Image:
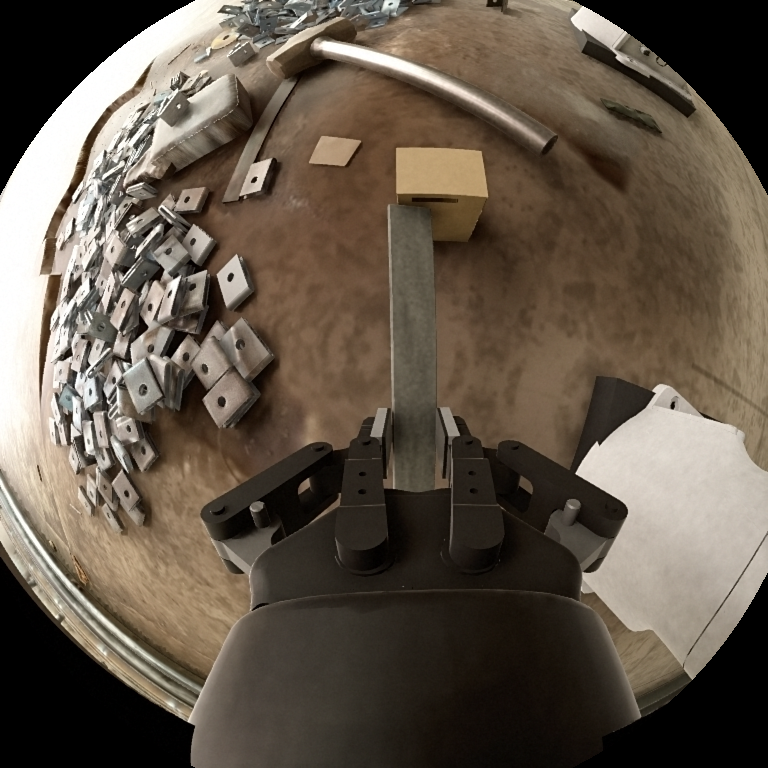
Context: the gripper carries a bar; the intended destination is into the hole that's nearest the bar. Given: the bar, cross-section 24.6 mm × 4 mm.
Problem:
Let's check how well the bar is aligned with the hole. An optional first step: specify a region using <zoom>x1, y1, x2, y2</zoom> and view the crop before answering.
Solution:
<zoom>330, 190, 510, 370</zoom>
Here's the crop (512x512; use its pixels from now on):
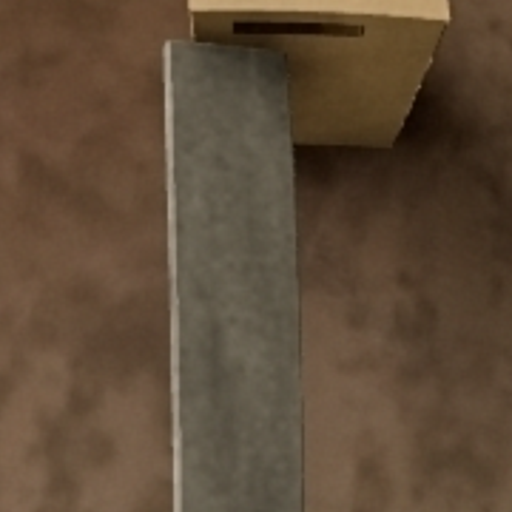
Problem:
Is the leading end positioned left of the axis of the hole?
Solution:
Yes
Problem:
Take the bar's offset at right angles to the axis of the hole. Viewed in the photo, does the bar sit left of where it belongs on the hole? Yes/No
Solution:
Yes
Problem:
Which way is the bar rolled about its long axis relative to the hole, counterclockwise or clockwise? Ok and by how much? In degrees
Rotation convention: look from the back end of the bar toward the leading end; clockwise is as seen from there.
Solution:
17 degrees clockwise
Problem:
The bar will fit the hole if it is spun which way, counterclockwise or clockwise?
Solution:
counterclockwise
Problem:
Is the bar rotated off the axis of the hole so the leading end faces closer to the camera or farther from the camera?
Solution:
Closer
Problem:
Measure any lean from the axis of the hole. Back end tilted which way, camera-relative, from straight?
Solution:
Away from the camera.
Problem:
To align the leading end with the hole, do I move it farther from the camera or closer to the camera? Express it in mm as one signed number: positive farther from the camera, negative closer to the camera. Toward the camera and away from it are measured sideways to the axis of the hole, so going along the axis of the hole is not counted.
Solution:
-5.1
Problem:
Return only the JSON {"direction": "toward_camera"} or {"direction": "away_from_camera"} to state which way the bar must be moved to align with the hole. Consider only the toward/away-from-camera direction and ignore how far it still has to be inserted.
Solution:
{"direction": "toward_camera"}
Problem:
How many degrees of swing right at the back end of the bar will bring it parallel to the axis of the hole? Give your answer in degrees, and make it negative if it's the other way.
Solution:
-2
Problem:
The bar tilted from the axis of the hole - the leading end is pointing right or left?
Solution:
Left
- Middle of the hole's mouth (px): [298, 28]
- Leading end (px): [226, 48]
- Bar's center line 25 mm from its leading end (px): [231, 161]
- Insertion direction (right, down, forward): [0.01, -1.00, -0.07]
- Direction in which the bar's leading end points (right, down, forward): [-0.02, -0.99, -0.12]
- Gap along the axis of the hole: 1.6 mm
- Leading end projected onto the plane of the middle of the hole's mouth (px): [226, 41]
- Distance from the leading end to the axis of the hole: 15.2 mm
